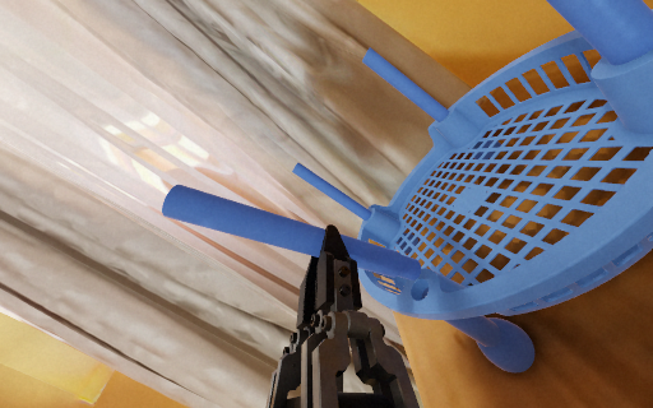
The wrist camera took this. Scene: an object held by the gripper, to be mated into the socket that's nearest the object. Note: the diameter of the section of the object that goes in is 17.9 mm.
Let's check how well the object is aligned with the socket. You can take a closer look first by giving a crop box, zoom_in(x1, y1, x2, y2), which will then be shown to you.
zoom_in(360, 200, 500, 340)
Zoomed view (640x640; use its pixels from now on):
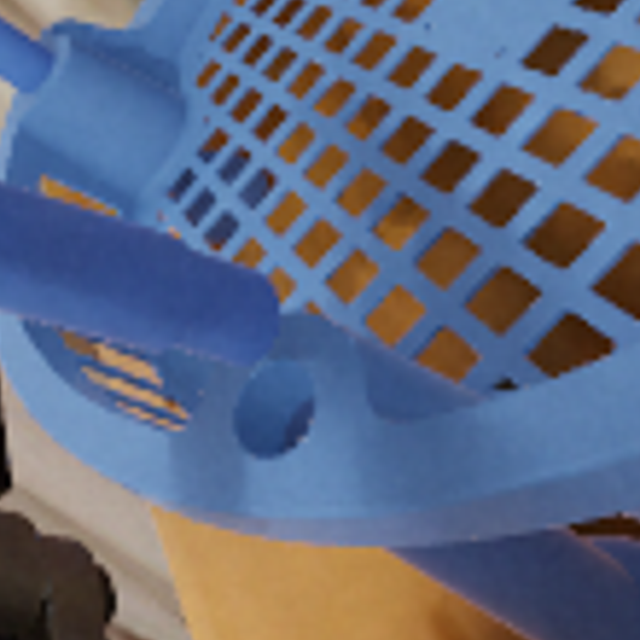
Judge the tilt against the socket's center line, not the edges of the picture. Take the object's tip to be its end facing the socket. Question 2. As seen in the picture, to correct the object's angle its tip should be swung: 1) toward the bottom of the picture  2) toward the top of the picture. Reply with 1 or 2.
1
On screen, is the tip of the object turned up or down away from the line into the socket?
up
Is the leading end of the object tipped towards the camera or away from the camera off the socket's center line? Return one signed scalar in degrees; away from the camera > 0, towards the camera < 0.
7
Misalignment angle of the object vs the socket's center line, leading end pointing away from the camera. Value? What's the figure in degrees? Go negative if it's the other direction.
7
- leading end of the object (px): (247, 317)
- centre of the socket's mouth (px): (273, 408)
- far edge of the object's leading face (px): (216, 300)
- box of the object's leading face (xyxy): [213, 268, 285, 367]
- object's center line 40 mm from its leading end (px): (65, 264)
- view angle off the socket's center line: 50 degrees
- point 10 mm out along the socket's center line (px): (231, 381)
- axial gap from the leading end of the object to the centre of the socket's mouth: 11.9 mm
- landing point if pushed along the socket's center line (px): (296, 348)
